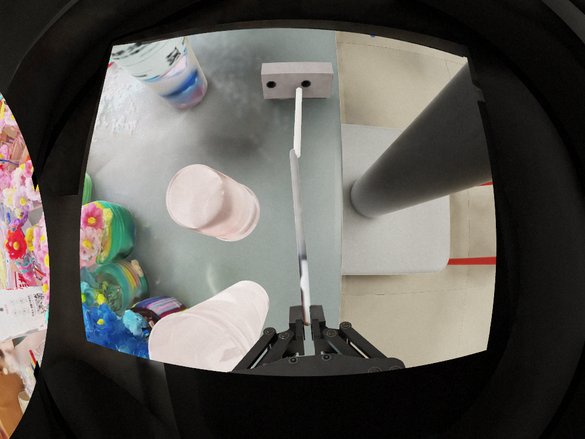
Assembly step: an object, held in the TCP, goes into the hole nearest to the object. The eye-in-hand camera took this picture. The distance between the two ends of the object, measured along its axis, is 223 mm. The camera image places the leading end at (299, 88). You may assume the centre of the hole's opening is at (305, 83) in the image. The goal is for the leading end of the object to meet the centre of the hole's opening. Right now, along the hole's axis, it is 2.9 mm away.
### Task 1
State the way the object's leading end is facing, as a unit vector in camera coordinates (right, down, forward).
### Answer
[-0.03, -0.92, 0.39]
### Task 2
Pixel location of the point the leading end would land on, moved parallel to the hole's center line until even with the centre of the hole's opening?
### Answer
(298, 86)
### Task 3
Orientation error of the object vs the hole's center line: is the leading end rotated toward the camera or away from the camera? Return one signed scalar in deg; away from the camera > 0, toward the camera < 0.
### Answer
1
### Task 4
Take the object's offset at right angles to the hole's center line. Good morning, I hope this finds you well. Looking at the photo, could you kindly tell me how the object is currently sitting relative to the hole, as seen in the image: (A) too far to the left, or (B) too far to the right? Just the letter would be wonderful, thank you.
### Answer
A
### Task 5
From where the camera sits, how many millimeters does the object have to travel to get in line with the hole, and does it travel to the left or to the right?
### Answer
7.6 mm, to the right
